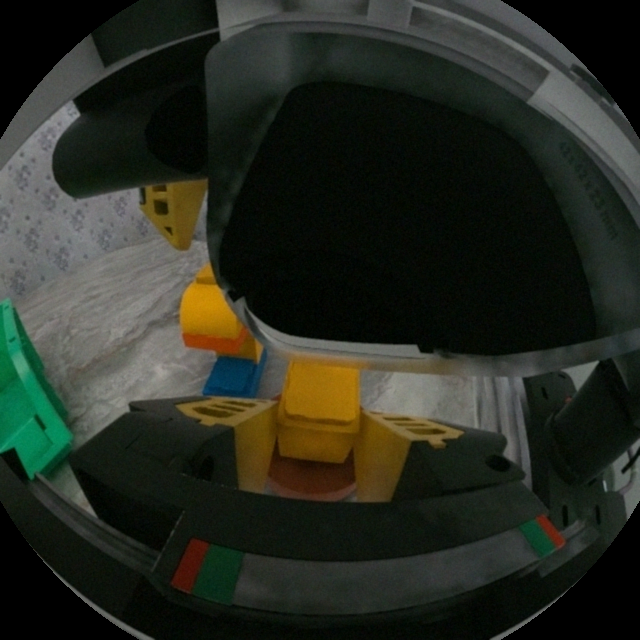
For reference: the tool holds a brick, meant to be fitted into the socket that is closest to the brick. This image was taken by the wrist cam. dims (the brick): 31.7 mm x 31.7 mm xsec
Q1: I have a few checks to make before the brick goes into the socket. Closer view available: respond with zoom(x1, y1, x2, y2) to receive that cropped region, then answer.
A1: zoom(210, 360, 380, 530)
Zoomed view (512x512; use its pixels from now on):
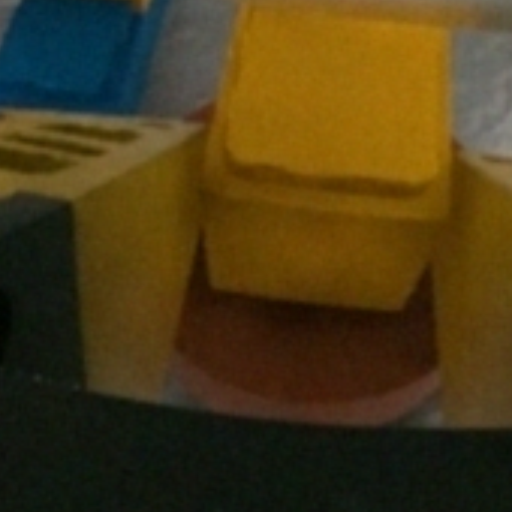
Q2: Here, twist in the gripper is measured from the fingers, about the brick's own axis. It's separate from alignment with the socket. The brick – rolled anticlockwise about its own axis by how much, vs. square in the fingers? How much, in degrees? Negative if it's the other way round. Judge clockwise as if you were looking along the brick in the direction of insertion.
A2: -1
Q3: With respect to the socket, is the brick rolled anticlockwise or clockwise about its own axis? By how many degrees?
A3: 3° clockwise
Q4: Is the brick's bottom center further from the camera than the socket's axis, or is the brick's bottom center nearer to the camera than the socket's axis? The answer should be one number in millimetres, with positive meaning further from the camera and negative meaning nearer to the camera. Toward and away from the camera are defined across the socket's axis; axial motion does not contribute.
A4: -2
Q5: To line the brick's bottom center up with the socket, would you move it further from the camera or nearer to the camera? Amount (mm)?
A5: 2 mm further
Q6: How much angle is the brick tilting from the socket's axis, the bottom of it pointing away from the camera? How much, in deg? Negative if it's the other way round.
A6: 7
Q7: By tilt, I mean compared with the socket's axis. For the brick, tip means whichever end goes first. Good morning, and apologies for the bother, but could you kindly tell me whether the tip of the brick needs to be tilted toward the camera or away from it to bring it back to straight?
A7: Toward
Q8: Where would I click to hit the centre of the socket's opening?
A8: (315, 221)
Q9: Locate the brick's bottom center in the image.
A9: (316, 219)
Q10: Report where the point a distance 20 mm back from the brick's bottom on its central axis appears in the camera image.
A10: (324, 167)
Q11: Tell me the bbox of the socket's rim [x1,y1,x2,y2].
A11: [215, 143, 408, 305]
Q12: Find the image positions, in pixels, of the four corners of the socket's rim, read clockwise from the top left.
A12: (235, 143), (402, 155), (408, 305), (215, 292)
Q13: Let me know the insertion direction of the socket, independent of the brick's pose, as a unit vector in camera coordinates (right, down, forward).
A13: [-0.08, 0.83, 0.55]
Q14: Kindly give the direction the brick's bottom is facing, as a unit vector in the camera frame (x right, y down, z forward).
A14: [-0.08, 0.76, 0.65]
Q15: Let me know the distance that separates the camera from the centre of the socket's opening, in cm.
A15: 14.3 cm
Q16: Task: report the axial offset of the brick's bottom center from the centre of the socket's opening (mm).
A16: 4
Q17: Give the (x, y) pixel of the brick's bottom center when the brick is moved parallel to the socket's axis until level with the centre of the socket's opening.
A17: (314, 230)
